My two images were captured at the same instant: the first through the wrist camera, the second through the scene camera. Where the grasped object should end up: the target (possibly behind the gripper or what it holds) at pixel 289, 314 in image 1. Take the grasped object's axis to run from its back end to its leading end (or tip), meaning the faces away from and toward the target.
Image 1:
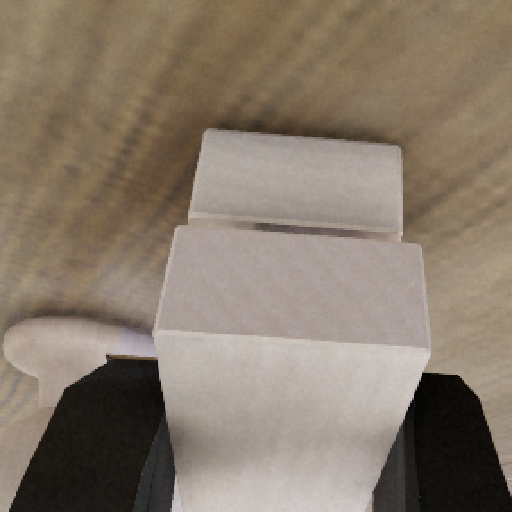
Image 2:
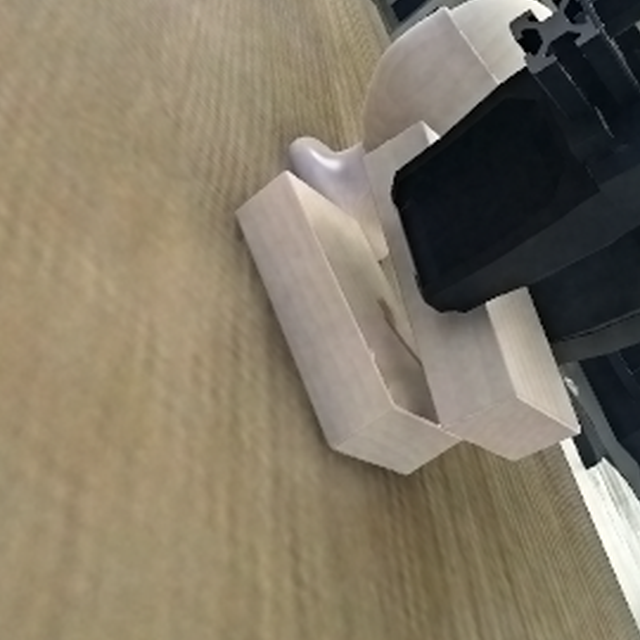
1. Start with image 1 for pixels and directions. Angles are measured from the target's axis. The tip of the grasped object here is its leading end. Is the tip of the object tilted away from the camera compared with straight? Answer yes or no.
yes

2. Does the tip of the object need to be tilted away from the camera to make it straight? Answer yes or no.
no

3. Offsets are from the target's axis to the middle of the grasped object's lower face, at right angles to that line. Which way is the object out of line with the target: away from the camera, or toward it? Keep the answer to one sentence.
It is out of line toward the camera.

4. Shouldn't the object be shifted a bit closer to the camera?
No

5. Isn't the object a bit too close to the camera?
Yes
